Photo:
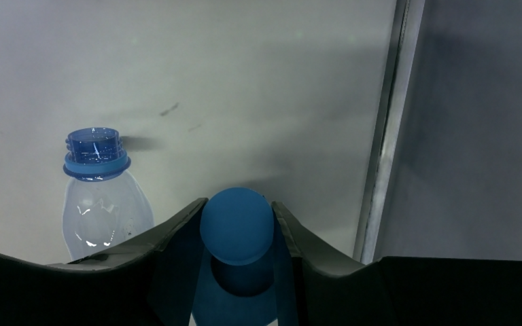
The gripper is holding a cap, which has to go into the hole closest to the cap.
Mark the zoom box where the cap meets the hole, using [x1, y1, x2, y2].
[140, 146, 320, 326]
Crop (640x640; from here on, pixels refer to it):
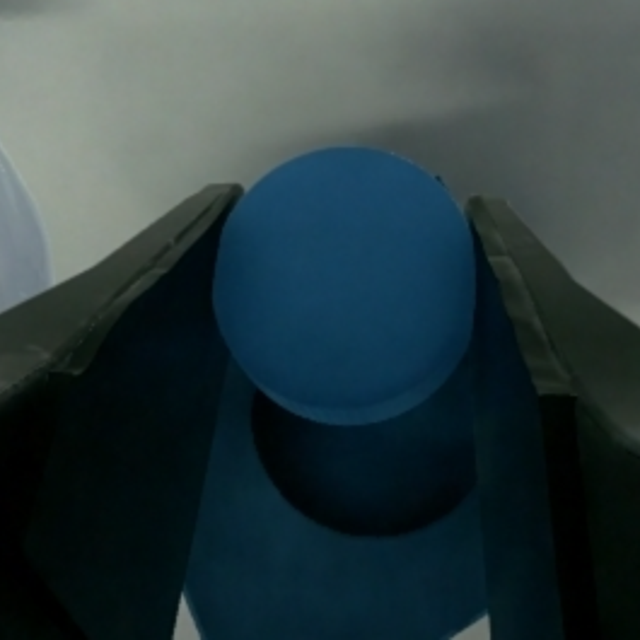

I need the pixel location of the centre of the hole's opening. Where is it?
(376, 402)

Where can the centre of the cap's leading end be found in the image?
(352, 293)

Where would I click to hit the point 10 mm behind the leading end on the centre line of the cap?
(345, 273)

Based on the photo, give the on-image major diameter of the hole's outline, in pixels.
253

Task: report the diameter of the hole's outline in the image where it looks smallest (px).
248

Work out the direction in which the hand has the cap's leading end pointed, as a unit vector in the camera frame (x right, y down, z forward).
[0.02, 0.44, 0.90]

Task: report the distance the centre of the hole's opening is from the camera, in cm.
16.3 cm

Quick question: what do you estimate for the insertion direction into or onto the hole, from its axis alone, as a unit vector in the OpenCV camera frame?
[-0.12, 0.55, 0.83]

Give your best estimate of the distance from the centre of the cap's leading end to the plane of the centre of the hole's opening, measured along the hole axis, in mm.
26.6

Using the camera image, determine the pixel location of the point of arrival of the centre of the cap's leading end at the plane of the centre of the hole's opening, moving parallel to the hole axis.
(341, 357)

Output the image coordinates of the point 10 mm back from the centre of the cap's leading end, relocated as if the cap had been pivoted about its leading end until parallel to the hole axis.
(357, 262)

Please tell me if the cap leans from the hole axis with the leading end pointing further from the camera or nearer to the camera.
further

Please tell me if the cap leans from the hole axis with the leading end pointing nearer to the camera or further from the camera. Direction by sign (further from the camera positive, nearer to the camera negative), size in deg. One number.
9

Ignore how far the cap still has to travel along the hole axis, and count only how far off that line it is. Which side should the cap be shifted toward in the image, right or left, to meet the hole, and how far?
Right, 6.4 mm

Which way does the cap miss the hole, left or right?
left

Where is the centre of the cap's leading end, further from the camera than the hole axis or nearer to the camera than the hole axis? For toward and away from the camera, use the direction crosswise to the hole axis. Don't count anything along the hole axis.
further

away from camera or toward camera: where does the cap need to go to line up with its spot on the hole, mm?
toward camera, 5.4 mm

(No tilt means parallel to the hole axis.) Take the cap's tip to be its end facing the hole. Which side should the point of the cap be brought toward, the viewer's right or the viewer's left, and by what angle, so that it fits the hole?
The viewer's left, 7°
